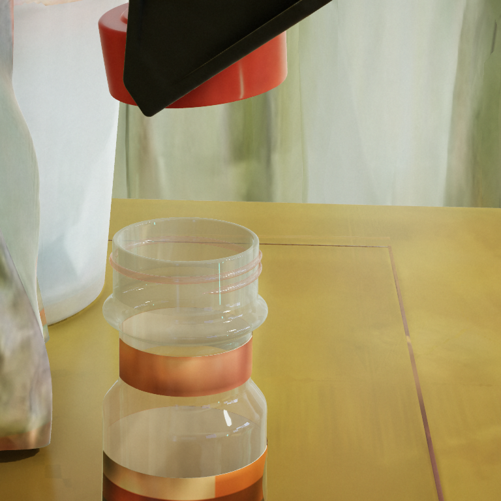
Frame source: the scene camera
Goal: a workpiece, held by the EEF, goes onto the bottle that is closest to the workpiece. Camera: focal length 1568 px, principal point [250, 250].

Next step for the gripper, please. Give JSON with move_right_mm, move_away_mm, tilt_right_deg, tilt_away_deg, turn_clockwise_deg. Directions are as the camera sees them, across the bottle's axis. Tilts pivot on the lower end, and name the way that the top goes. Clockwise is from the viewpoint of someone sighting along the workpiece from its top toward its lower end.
{"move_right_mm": -3.2, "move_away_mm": 9.1, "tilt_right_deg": 6, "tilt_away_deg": 3, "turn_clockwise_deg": 0}

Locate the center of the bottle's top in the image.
[185, 238]

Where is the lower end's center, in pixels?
[198, 81]

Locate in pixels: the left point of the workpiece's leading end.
[109, 90]

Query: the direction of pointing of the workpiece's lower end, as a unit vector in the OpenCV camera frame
[0.09, 0.92, 0.37]

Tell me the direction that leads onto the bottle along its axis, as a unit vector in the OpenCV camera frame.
[-0.02, 0.95, 0.32]

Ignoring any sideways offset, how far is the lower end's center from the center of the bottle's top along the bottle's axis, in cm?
5.00 cm

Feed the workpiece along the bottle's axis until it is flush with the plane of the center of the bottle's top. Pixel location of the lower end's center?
[196, 248]
